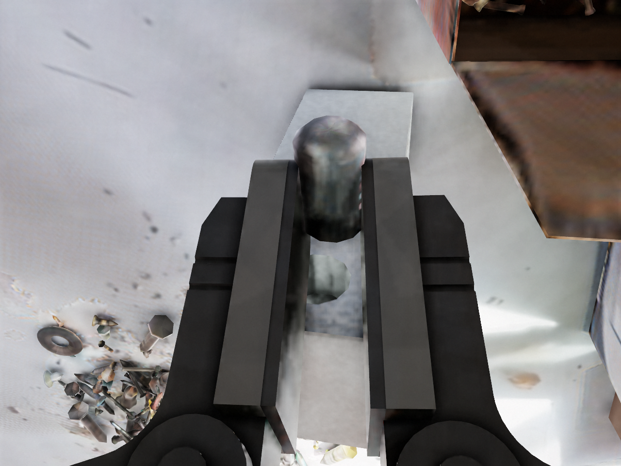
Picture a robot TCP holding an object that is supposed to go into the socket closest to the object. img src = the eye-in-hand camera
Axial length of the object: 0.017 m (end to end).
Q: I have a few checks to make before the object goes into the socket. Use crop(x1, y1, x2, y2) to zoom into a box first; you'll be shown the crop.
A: crop(220, 70, 540, 390)
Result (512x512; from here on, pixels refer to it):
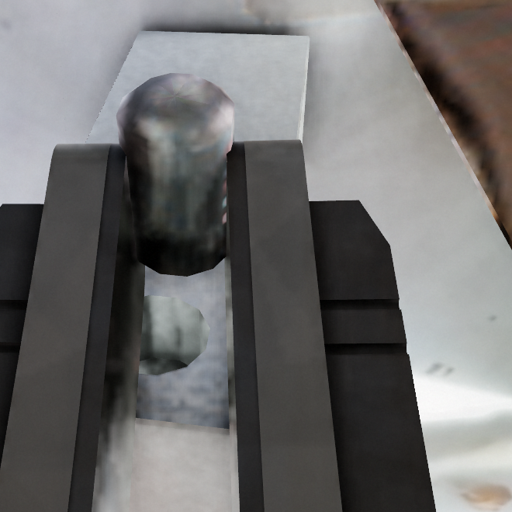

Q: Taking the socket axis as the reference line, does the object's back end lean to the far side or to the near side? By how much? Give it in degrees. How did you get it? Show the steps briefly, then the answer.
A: If it were straight, the object would be seen about 52° from end-on
It's seen about 45° from end-on
Its back end leans 52 - 45 = 7° to the near side, so its leading end points to the far side
Final answer: 7 degrees to the near side

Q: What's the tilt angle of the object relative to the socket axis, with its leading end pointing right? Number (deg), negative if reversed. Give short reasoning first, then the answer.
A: Leading end at (181, 239)
10 mm back along its center line: (177, 161)
If it were straight, that would be at (178, 153)
The difference has a component of 1.5 px left
At about 10.83 px/mm, that's 1.5 / 10.83 = 0.1 mm
Its back end leans asin(0.1 / 10) = 1° that way, so its leading end points right
Final answer: 1
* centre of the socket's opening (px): (152, 333)
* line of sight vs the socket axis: 46 degrees
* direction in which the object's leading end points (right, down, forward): [0.07, 0.69, 0.72]
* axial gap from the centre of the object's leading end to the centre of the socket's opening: 12.8 mm
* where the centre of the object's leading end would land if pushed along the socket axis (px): (185, 331)
